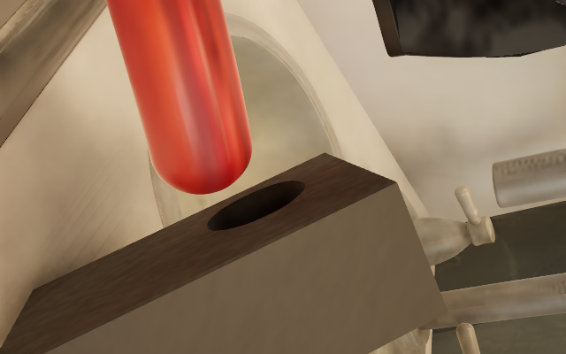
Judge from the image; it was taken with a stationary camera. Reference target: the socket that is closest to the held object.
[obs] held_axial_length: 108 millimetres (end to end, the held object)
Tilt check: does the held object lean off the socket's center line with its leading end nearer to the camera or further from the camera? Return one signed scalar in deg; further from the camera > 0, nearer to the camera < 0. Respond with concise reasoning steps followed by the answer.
If it were straight, the held object would be seen about 79° from end-on
It's seen about 73° from end-on
Its back end leans 79 - 73 = 6° nearer to the camera, so its leading end points further from the camera
Answer: +6
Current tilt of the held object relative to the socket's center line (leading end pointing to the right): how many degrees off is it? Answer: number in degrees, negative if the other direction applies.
-8
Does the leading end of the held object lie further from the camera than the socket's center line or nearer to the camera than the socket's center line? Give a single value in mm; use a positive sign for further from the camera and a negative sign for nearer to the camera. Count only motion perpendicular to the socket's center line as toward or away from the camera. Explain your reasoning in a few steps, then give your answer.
Leading end at [214, 189], socket at [256, 204]
Gap along the axis ≈ 6.4 mm
Pushed straight in, it lands at [225, 211]
Its miss has a component of 6.4 px further from the camera
Scale that way ≈ 0.92 px/mm
Offset = 6.4 / 0.92 = 7.0 mm
Answer: +7.0
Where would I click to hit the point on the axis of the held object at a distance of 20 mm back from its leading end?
[193, 116]
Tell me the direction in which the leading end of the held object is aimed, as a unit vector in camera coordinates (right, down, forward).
[0.24, 0.92, 0.30]
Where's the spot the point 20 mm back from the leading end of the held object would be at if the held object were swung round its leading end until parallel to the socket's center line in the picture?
[182, 119]
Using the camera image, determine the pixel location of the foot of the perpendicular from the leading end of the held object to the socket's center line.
[246, 181]
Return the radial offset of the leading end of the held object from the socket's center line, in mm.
10.6
